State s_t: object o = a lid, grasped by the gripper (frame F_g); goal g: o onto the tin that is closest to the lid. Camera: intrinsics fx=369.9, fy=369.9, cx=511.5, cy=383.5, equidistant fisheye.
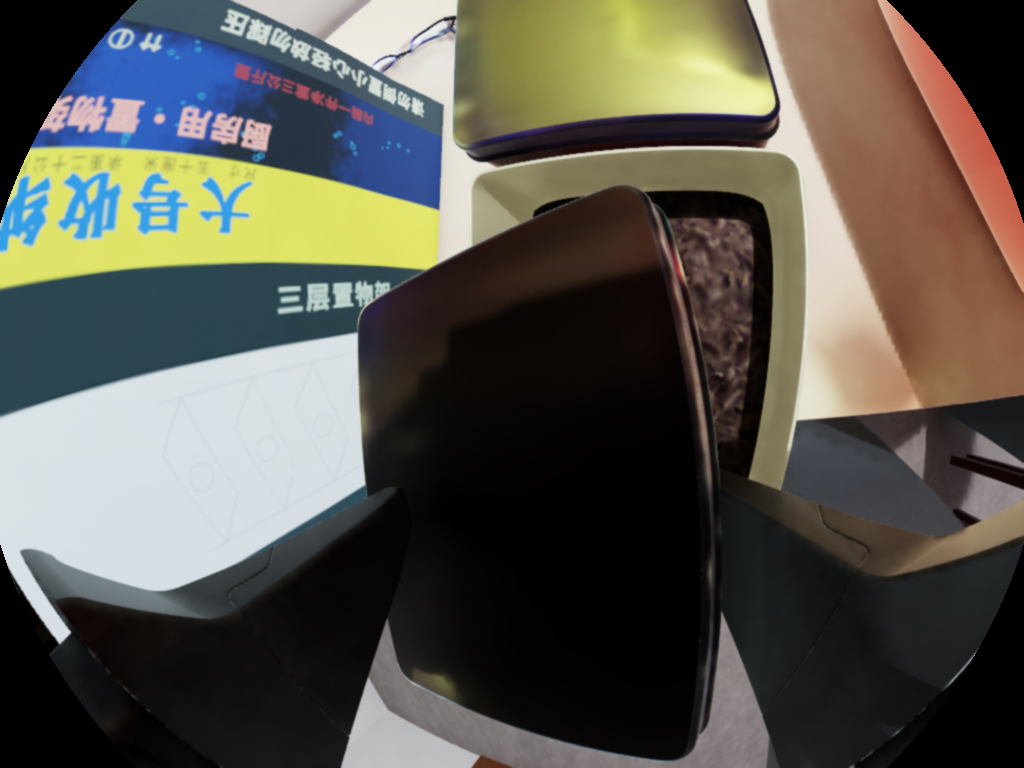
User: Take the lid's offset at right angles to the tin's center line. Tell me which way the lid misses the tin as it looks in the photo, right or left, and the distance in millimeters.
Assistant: Left, 19.4 millimeters
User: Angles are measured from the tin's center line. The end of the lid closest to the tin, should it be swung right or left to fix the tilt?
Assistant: It should be swung left.
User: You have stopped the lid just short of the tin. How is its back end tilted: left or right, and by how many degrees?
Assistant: Left, 8°
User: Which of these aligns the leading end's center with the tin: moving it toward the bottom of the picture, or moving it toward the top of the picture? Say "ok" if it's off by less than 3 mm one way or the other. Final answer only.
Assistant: Up
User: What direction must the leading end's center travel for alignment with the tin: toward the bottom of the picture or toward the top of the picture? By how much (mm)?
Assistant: Up, 25.5 mm
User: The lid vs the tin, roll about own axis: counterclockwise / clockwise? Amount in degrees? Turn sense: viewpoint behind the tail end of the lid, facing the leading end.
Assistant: Counterclockwise, 16°
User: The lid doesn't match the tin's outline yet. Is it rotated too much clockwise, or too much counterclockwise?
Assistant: It's rotated too much counterclockwise.
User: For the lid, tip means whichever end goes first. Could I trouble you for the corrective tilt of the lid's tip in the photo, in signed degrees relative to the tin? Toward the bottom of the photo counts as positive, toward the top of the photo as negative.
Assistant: -15°
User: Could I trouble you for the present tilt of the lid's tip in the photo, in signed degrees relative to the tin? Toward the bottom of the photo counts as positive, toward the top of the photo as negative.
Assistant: +15°
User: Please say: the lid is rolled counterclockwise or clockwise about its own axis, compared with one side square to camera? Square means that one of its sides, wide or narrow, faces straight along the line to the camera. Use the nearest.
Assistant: Clockwise
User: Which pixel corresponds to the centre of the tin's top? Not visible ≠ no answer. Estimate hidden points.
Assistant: (623, 390)
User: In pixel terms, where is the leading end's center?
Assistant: (512, 506)
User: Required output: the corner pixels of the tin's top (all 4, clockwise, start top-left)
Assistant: (466, 172), (801, 150), (741, 602), (481, 543)
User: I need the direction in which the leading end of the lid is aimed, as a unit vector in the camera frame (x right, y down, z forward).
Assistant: [0.57, 0.07, 0.82]
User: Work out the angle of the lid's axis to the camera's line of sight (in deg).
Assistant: 37°
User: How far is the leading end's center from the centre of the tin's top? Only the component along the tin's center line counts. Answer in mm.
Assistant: 22.6 mm
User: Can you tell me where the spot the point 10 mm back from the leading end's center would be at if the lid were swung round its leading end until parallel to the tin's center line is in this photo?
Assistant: (490, 527)
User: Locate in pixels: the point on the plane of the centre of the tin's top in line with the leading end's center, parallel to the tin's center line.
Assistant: (549, 468)
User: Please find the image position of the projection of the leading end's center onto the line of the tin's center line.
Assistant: (601, 417)
